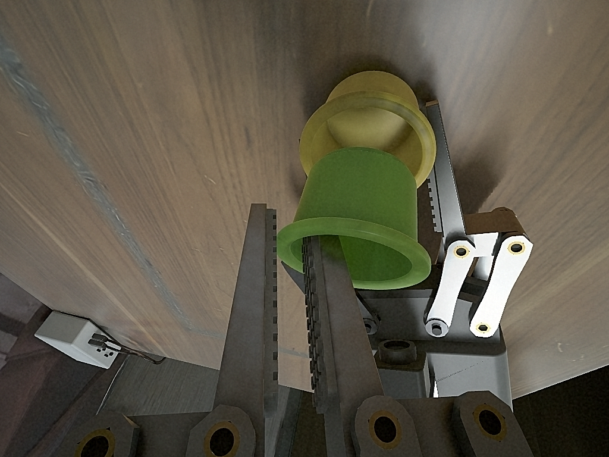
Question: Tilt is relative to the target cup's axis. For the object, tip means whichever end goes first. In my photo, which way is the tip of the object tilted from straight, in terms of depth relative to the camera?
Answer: Toward the camera

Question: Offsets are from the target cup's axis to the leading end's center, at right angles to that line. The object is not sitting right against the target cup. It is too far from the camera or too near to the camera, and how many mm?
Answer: Too near to the camera, by 1.9 mm.

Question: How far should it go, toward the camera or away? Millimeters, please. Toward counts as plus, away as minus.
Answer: -1.9 mm
